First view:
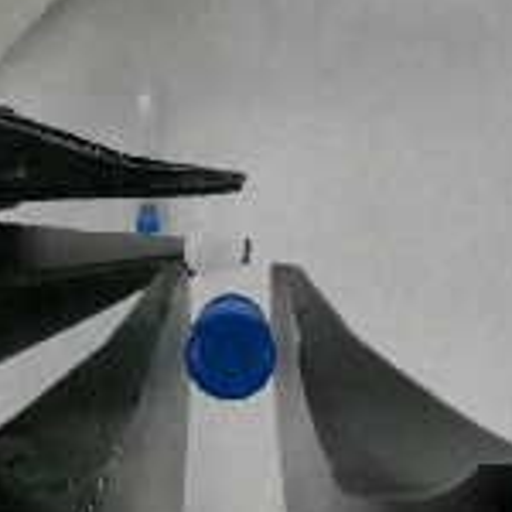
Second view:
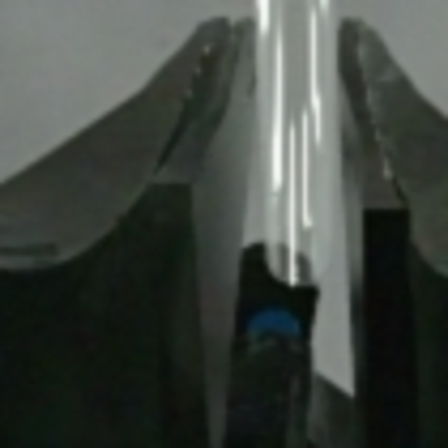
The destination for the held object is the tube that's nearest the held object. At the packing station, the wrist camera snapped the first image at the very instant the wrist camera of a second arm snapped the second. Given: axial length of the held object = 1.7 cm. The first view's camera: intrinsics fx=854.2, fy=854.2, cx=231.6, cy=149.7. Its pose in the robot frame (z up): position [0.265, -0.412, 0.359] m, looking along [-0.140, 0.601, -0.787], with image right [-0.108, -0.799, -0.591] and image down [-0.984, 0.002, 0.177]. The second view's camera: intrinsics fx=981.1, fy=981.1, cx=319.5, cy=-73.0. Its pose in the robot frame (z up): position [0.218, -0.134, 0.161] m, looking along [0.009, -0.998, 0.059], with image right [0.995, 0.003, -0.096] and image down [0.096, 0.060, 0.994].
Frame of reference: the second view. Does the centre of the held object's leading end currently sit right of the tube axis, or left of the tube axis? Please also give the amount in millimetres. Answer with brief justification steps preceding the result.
Leading end at (273,330), tube at (300,254)
Gap along the axis ≈ 33.6 mm
Pushed straight in, it lands at (268,236)
Its miss has a component of 31.7 px left
Scale that way ≈ 5.52 px/mm
Offset = 31.7 / 5.52 = 5.7 mm
Final answer: left, 5.7 mm
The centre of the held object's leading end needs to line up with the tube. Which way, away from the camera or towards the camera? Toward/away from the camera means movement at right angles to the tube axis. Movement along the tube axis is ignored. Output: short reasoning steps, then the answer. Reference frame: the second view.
Leading end at (273,330), tube at (300,254)
Gap along the axis ≈ 33.6 mm
Pushed straight in, it lands at (268,236)
Its miss has a component of 20.3 px away from the camera
Scale that way ≈ 4.87 px/mm
Offset = 20.3 / 4.87 = 4.2 mm
Final answer: towards
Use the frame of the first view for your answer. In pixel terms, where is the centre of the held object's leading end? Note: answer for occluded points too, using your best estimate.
(231,324)
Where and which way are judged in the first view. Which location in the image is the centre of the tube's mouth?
(214,251)
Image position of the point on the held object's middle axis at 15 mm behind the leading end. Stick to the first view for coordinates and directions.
(230,353)
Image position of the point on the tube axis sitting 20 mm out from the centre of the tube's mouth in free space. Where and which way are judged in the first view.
(209,271)
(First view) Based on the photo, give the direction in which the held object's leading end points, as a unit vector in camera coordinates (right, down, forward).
[0.01, -0.07, 1.00]
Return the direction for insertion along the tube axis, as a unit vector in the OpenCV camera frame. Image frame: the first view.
[0.02, -0.06, 1.00]
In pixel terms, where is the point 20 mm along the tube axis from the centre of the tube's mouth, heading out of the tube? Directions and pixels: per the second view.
(301,313)
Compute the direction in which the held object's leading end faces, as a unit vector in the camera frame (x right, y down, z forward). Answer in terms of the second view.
[0.00, -0.77, -0.64]
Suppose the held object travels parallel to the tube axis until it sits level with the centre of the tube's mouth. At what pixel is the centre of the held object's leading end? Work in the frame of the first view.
(234,279)
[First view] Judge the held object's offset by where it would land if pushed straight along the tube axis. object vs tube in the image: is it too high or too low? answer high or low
low
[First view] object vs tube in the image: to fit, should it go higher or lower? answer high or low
high
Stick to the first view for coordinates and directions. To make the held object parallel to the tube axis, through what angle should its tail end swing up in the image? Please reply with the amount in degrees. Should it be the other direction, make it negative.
0
